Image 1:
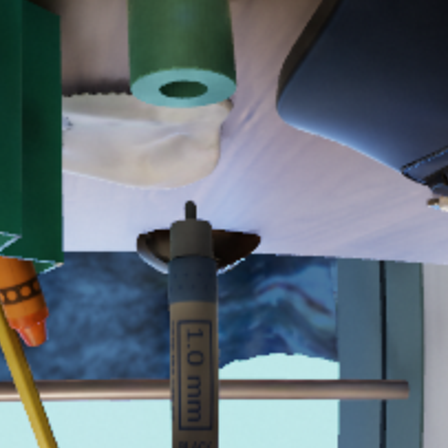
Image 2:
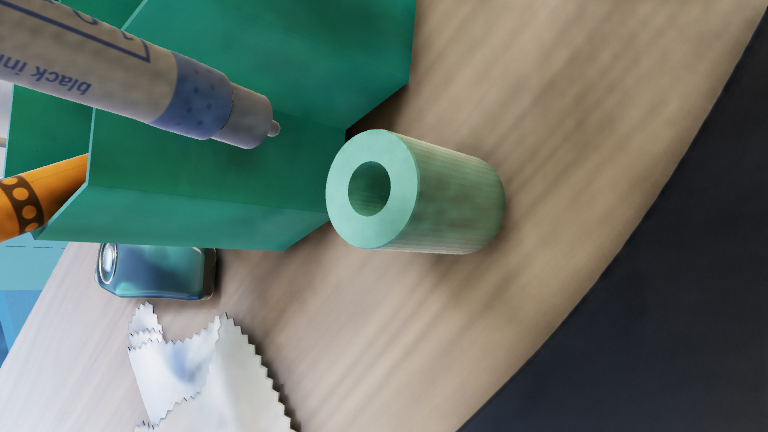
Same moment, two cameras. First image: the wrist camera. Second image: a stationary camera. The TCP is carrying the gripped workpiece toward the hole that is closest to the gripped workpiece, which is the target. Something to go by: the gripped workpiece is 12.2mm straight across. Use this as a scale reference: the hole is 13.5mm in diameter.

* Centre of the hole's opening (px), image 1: [183, 89]
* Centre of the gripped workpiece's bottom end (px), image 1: [189, 200]
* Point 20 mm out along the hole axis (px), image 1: [186, 157]
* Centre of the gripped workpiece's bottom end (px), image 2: [277, 130]
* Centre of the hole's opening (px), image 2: [368, 188]
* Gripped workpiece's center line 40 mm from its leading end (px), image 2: [70, 55]
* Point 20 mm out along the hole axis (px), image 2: [309, 178]
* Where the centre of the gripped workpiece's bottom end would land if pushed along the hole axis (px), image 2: [387, 157]
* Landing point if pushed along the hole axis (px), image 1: [184, 77]

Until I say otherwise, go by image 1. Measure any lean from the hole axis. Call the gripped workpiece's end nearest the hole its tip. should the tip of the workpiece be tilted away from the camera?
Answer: no

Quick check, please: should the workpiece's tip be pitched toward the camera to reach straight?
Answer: Yes

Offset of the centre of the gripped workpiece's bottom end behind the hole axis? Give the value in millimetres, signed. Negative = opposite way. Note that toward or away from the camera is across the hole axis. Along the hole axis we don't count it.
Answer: -8.9

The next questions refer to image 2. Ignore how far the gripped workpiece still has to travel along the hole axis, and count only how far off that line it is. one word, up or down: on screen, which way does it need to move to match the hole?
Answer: down

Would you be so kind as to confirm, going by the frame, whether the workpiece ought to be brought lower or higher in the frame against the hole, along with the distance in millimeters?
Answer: Lower, 8.1 mm
